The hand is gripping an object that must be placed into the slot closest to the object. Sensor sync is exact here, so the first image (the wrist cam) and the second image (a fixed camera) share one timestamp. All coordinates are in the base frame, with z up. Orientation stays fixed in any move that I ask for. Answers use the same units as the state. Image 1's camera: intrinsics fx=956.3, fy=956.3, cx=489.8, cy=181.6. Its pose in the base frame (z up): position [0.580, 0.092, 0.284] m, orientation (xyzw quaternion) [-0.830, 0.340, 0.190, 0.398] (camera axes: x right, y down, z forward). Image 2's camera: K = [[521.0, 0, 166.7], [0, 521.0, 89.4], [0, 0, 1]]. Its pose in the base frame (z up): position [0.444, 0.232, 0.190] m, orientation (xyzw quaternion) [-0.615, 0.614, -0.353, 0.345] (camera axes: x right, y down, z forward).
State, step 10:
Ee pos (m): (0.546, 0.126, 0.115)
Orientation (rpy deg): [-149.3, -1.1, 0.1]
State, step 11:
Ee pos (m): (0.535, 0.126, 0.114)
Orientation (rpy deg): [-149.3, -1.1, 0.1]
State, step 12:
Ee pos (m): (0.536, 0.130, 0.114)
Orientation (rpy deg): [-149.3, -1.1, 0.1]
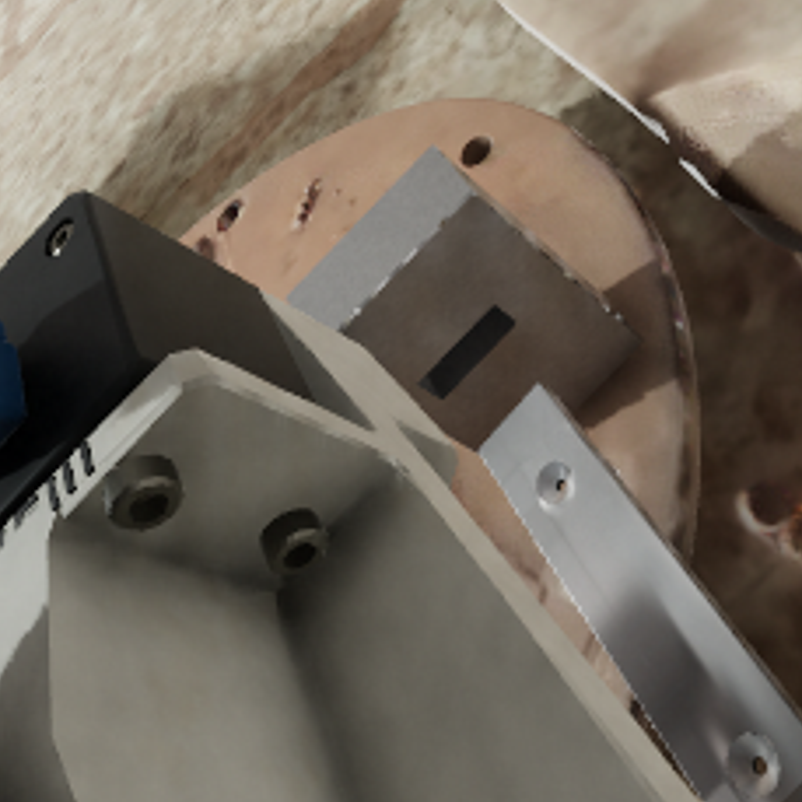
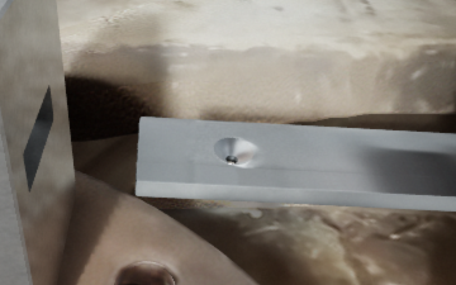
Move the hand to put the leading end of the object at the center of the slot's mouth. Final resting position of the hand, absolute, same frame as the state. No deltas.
(0.537, 0.151, 0.118)
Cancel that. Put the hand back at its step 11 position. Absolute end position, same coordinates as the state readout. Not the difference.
(0.535, 0.126, 0.114)
